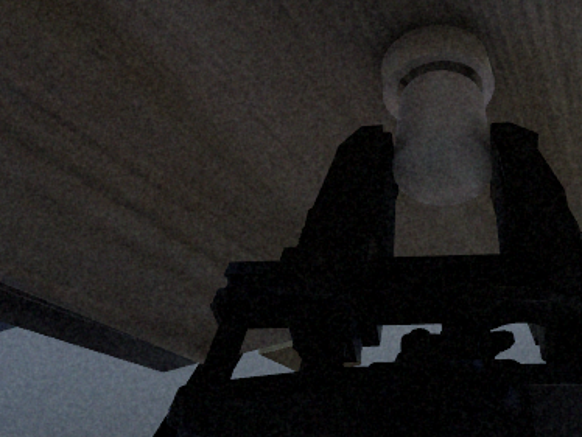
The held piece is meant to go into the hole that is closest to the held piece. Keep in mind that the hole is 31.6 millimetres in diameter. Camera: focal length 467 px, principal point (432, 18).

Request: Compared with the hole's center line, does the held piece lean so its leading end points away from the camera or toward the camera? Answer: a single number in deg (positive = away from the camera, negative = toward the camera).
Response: 13
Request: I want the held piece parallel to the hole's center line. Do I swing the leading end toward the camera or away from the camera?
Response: Toward
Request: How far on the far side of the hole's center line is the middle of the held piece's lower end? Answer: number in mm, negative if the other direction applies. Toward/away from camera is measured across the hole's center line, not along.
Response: -4.6
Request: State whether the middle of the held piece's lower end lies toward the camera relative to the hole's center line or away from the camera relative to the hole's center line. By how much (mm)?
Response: Toward, 4.6 mm
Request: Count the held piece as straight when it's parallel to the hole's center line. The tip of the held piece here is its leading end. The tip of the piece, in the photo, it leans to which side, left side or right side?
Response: right
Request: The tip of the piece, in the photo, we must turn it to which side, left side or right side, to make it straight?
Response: left
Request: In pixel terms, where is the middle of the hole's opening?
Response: (439, 93)
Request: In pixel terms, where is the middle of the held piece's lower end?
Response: (441, 105)
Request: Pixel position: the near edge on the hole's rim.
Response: (434, 62)
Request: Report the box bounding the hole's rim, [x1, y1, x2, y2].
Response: [395, 61, 482, 122]
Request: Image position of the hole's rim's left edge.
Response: (395, 100)
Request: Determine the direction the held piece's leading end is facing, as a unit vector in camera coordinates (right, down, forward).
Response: [0.01, -0.45, 0.89]
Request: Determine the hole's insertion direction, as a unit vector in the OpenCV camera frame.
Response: [-0.11, -0.62, 0.78]
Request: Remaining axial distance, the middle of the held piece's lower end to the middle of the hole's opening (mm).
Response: 9.7 mm
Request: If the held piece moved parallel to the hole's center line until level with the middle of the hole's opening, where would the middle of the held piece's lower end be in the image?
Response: (438, 85)
